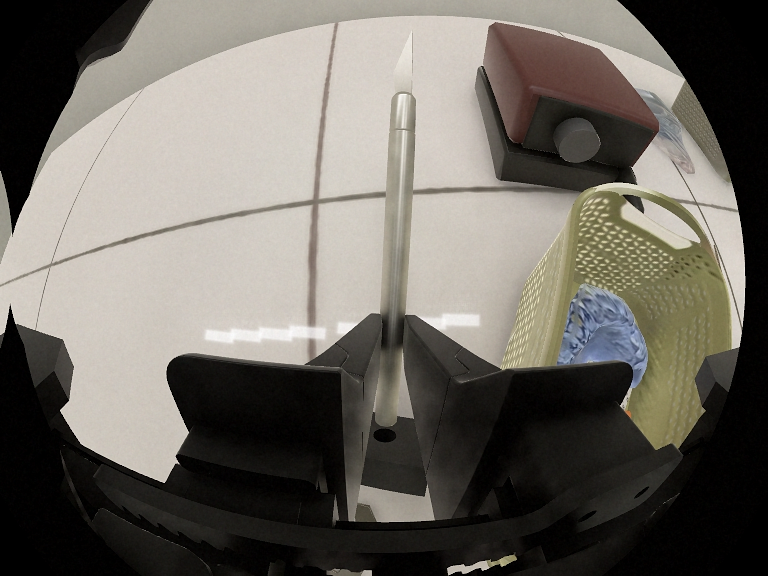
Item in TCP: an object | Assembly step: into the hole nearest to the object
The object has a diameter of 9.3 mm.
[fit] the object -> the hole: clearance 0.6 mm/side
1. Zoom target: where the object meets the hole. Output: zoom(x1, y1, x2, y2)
zoom(330, 330, 450, 450)
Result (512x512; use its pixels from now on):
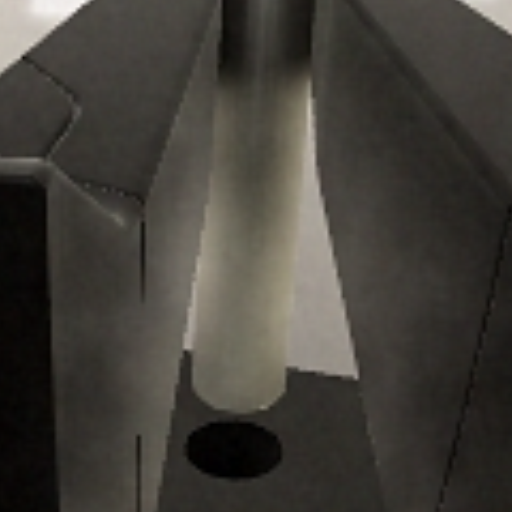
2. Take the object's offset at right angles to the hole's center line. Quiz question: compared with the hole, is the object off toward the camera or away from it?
Toward it
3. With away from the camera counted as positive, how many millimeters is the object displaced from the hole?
-3 mm
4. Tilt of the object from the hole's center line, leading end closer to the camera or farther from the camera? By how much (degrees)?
Farther, 1°
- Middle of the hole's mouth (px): (233, 449)
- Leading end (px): (238, 390)
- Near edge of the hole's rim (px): (231, 480)
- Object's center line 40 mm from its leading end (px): (261, 28)
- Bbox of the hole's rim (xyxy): [184, 420, 283, 480]
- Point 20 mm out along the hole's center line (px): (244, 296)
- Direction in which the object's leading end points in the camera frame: [-0.05, 0.98, 0.21]
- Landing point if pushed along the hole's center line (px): (232, 465)
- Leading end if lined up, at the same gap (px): (239, 374)
